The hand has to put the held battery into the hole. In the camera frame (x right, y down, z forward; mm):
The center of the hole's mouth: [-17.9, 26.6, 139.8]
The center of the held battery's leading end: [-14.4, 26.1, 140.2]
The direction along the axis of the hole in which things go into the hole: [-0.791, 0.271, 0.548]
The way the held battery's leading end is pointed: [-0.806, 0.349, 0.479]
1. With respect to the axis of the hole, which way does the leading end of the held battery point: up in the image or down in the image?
down
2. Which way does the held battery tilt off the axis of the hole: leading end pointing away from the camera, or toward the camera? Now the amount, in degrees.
toward, 4°
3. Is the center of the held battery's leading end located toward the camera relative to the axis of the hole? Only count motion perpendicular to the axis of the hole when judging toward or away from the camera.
no
